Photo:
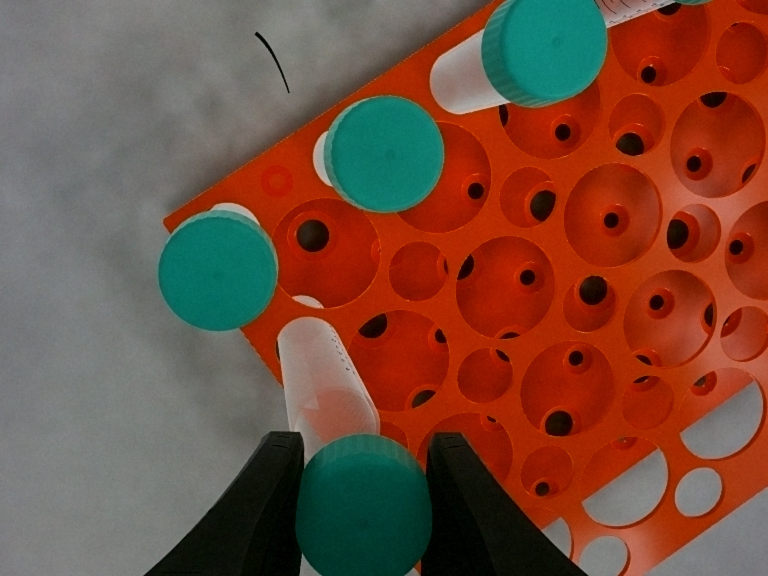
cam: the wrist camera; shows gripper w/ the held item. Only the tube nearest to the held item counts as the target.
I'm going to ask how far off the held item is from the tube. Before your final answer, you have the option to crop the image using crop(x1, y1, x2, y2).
crop(240, 306, 510, 576)
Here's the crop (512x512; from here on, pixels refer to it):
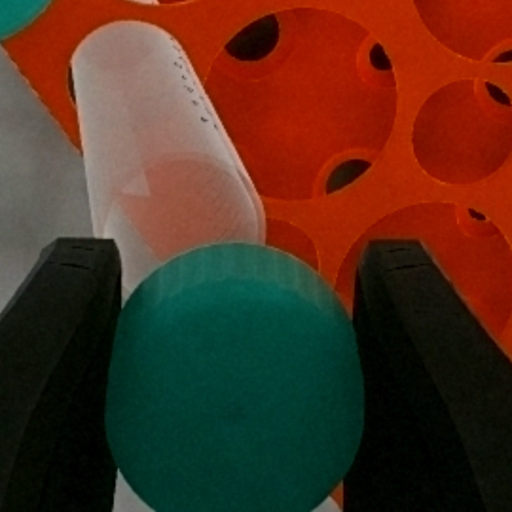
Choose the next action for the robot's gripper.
Tilt the held item's tail end 5 deg right and 9 deg away from the camera, pivoting on its leading end. Shift the held item 1 mm left and 4 mm toward the camera. Then guide it straight on.
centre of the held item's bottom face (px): (233, 365)
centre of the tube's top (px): (181, 234)
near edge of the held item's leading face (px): (200, 245)
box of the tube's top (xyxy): [95, 151, 266, 315]
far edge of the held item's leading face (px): (266, 485)
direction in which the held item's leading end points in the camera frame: [-0.04, -0.04, 1.00]
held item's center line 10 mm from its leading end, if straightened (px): (251, 425)
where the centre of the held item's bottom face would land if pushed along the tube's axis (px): (205, 271)
